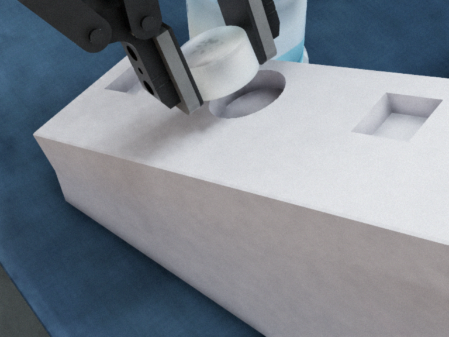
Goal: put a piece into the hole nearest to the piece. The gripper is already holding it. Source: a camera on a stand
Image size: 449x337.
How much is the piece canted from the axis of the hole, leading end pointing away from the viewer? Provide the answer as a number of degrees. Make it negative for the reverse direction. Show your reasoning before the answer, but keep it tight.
If it were straight, the piece would be seen about 63° from end-on
It's seen about 64° from end-on
Its tail end leans 64 - 63 = 1° away from the viewer, so its leading end points toward the viewer
Final answer: -1

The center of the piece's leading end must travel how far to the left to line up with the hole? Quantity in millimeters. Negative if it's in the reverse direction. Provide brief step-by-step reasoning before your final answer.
Leading end at (222, 78), hole at (246, 93)
Gap along the axis ≈ 11.6 mm
Pushed straight in, it lands at (233, 102)
Its miss has a component of 16.0 px to the left
Scale that way ≈ 2.54 px/mm
Offset = 16.0 / 2.54 = 6.3 mm
Final answer: -6.3

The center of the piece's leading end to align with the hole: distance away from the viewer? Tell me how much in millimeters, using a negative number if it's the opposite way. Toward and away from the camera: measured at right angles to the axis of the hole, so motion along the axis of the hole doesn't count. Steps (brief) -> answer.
Leading end at (222, 78), hole at (246, 93)
Gap along the axis ≈ 11.6 mm
Pushed straight in, it lands at (233, 102)
Its miss has a component of 3.3 px toward the viewer
Scale that way ≈ 1.23 px/mm
Offset = 3.3 / 1.23 = 2.7 mm
Final answer: +2.7

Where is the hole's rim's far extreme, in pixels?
(239, 76)

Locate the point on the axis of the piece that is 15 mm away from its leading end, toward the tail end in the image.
(208, 45)

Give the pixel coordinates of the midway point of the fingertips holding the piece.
(215, 63)

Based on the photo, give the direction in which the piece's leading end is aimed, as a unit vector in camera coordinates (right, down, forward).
[0.37, 0.77, 0.52]

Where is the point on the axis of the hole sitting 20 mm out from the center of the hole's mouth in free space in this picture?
(229, 51)

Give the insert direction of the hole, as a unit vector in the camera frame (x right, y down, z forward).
[0.35, 0.76, 0.55]

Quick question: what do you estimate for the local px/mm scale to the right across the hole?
2.5
